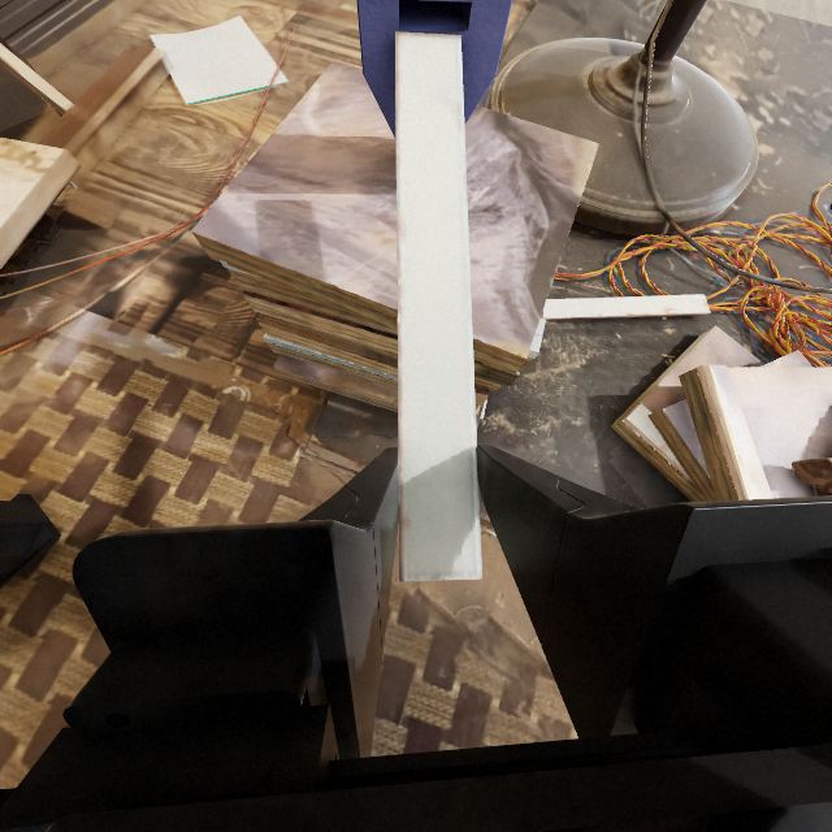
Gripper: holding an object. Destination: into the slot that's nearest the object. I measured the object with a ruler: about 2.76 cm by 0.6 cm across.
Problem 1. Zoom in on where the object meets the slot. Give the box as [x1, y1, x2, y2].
[320, 0, 630, 310]
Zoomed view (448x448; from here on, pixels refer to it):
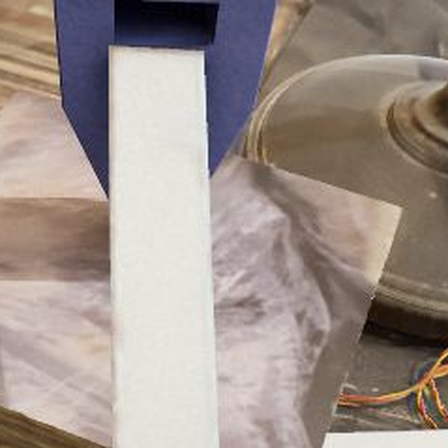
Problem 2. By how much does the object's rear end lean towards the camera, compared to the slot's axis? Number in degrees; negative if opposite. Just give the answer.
-8.9
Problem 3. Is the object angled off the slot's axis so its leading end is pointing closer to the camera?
yes
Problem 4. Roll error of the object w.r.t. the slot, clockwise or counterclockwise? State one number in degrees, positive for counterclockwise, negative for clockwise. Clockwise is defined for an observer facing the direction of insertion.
0.5
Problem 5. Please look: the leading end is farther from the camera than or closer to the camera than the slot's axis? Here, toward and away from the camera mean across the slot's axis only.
farther
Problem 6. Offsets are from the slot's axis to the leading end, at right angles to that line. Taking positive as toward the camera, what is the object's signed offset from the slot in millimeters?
-3 mm
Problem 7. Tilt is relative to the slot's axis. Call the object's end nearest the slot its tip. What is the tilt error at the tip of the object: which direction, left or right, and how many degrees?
Right, 7.0°
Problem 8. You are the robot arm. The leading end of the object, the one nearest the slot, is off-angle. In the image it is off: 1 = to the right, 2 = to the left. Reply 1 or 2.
1
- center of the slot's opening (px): (165, 24)
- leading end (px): (155, 61)
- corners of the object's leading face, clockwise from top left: (108, 45), (203, 50), (199, 76), (108, 72)
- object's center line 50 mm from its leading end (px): (159, 212)
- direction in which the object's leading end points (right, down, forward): [-0.02, -0.99, 0.12]
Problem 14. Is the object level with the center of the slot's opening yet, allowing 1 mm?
no
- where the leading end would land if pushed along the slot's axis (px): (153, 47)
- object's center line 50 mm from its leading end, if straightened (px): (174, 174)
